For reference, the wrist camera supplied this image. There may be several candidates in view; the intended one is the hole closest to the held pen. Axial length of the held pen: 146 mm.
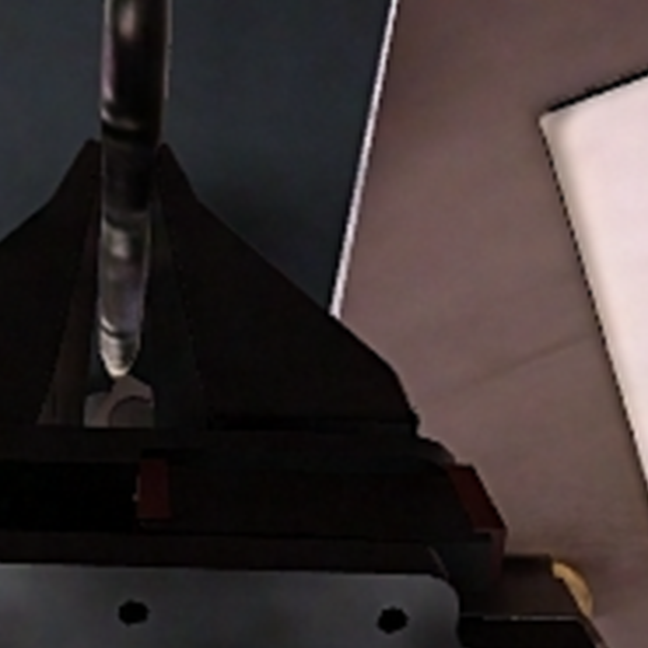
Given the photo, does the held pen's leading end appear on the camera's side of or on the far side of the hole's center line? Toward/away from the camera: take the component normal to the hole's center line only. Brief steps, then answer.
Leading end at (117, 372), hole at (135, 423)
Gap along the axis ≈ 32.2 mm
Pushed straight in, it lands at (114, 428)
Its miss has a component of 6.4 px towards the camera
Scale that way ≈ 3.58 px/mm
Offset = 6.4 / 3.58 = 1.8 mm
Answer: Camera's side

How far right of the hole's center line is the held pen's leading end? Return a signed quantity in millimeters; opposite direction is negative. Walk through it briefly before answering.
Leading end at (117, 372), hole at (135, 423)
Gap along the axis ≈ 32.2 mm
Pushed straight in, it lands at (114, 428)
Its miss has a component of 20.3 px left
Scale that way ≈ 3.57 px/mm
Offset = 20.3 / 3.57 = 5.7 mm
Answer: -5.7

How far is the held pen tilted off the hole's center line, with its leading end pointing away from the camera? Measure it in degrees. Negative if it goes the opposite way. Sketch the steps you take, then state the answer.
Leading end at (117, 372)
50 mm back along its center line: (123, 277)
If it were straight, that would be at (123, 260)
The difference has a component of 16.9 px towards the camera
At about 4.03 px/mm, that's 16.9 / 4.03 = 4.2 mm
Its rear end leans asin(4.2 / 50) = 5° that way, so its leading end points away from the camera
Answer: +5
